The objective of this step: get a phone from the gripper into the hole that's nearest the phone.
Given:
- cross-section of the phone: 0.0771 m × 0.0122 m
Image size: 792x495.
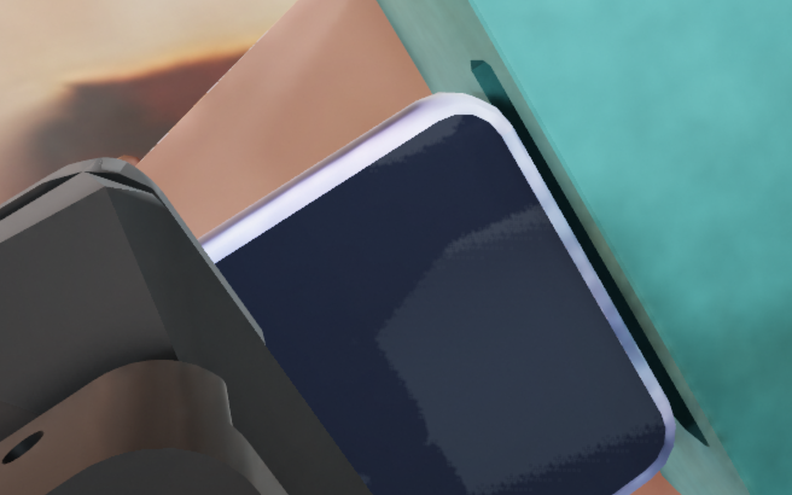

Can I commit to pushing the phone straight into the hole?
Not yet. Twist the phone 2 degrees counterclockwise, as seen from its back end. Then push it straight in.
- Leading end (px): [586, 265]
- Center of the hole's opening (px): [591, 260]
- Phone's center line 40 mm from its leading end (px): [386, 402]
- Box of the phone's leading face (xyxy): [480, 93, 687, 427]
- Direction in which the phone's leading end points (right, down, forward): [0.83, -0.54, 0.15]
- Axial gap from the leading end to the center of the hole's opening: 1 mm
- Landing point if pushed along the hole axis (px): [592, 261]
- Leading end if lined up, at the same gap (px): [586, 264]
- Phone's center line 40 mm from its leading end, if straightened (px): [386, 404]
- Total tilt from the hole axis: 1 degree
